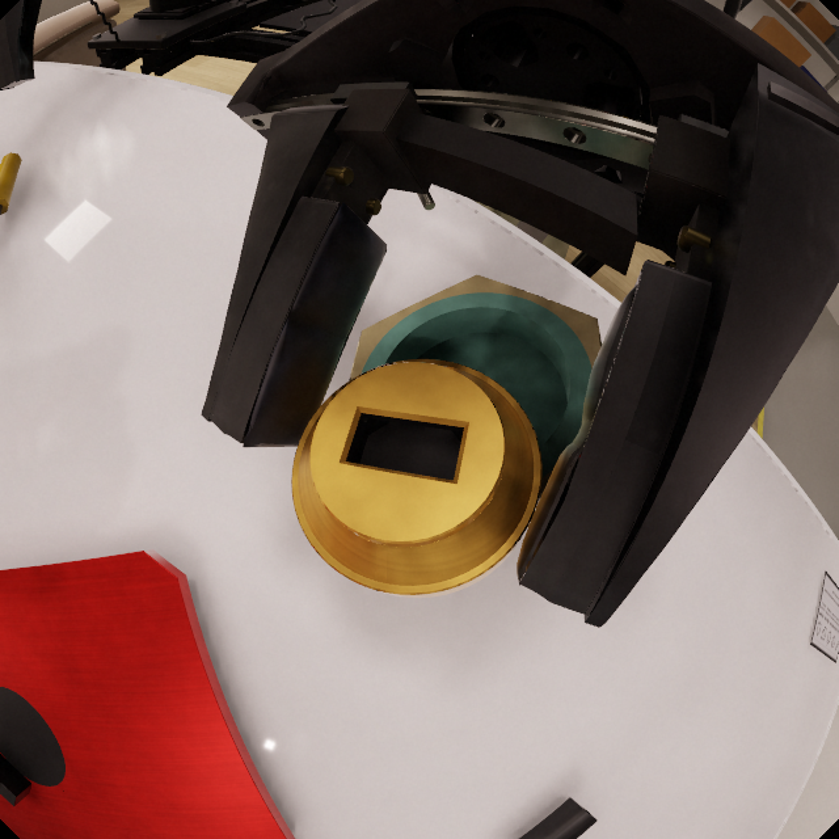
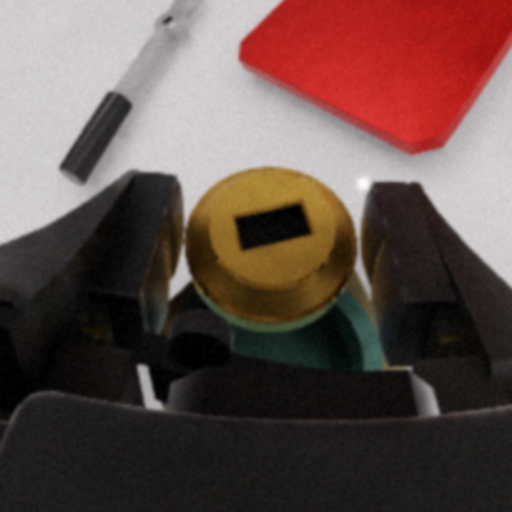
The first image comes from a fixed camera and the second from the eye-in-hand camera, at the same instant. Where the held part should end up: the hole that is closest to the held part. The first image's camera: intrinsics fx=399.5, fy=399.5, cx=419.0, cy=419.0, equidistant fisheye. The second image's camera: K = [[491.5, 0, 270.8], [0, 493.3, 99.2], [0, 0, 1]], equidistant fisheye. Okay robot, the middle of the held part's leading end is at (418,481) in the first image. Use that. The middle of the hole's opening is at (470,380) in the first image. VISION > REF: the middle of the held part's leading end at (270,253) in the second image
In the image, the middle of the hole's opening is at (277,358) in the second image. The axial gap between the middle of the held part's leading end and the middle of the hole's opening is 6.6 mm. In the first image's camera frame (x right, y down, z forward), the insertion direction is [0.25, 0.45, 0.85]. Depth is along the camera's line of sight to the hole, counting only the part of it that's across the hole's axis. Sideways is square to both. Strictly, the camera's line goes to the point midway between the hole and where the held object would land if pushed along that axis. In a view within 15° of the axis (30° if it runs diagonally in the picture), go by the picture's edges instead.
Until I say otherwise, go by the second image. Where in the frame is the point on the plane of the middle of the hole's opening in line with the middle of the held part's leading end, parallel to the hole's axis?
(266,264)

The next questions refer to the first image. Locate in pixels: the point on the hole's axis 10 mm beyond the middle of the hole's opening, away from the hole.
(463,354)

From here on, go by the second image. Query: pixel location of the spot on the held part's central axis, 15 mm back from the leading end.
(272,228)

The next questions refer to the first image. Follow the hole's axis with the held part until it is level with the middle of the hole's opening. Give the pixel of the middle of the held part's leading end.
(427,491)

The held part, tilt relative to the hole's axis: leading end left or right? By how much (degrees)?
left, 7°

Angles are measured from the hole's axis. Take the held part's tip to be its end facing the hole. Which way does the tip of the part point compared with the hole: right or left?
Left

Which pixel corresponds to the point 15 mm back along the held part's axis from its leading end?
(405,448)

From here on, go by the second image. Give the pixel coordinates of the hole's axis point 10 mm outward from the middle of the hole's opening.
(284,348)

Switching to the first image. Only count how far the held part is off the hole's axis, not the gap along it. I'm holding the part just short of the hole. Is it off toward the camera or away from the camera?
It's off toward the camera.

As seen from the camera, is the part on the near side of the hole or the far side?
near

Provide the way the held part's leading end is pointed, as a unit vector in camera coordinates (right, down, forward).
[0.13, 0.48, 0.87]
